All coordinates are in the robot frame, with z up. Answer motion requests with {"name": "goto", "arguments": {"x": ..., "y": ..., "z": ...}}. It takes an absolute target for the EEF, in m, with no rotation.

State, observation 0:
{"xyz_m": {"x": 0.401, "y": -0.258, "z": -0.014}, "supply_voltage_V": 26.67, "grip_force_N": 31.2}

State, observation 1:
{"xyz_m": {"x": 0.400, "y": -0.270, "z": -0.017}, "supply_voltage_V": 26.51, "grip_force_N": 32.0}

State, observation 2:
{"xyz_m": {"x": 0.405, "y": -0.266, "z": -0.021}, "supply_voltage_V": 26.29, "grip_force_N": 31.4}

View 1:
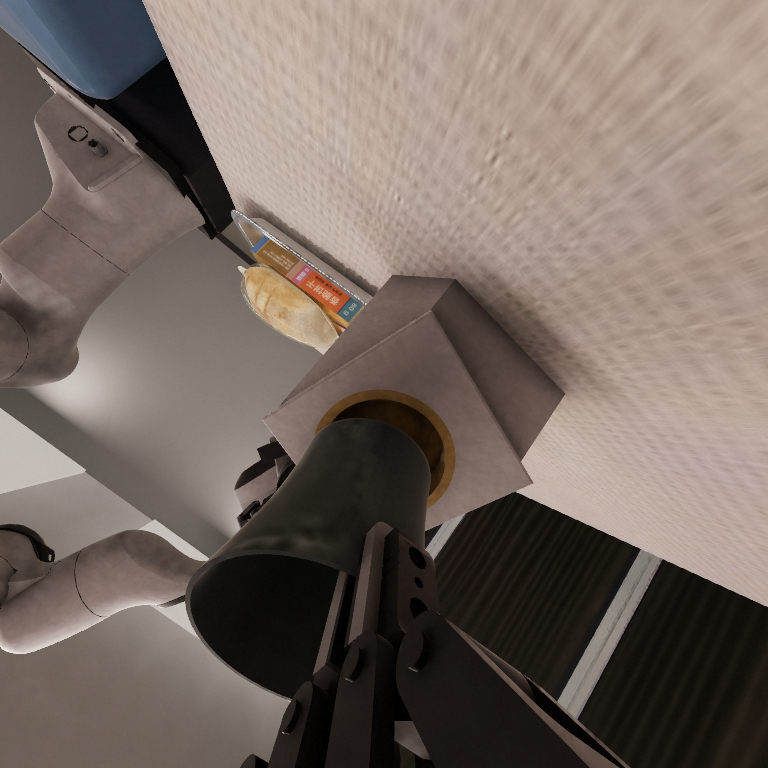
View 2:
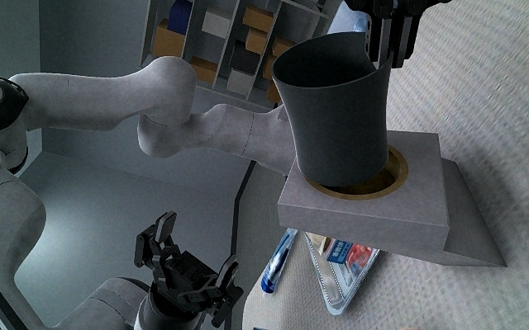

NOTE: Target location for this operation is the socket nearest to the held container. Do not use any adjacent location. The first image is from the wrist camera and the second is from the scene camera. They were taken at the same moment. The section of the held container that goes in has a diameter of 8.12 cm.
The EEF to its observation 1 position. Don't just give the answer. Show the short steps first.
Now at {"x": 0.405, "y": -0.266, "z": -0.021}
Move by {"x": -0.005, "y": -0.004, "z": 0.004}
x: 0.405 - 0.005 = 0.400
y: -0.266 - 0.004 = -0.270
z: -0.021 + 0.004 = -0.017
So: {"name": "goto", "arguments": {"x": 0.400, "y": -0.270, "z": -0.017}}
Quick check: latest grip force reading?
31.4 N
